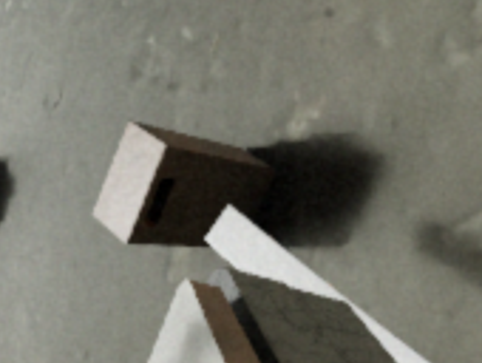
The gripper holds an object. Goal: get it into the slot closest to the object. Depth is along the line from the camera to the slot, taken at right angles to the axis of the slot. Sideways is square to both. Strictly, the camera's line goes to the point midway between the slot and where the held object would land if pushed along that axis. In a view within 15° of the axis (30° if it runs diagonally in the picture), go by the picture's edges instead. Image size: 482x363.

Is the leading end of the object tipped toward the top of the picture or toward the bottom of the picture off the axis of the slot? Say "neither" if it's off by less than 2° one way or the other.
up
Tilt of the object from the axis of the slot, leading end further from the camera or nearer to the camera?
further
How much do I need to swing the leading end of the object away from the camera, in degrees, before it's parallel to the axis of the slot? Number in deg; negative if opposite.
-6
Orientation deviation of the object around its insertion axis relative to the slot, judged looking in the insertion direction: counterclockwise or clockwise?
clockwise
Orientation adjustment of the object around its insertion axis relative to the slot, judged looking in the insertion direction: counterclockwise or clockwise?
counterclockwise
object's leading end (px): (218, 222)
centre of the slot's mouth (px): (159, 202)
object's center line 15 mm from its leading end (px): (245, 245)
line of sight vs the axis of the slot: 48°
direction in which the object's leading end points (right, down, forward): [-0.70, -0.48, 0.53]
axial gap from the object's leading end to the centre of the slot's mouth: 28 mm
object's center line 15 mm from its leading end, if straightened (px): (249, 244)
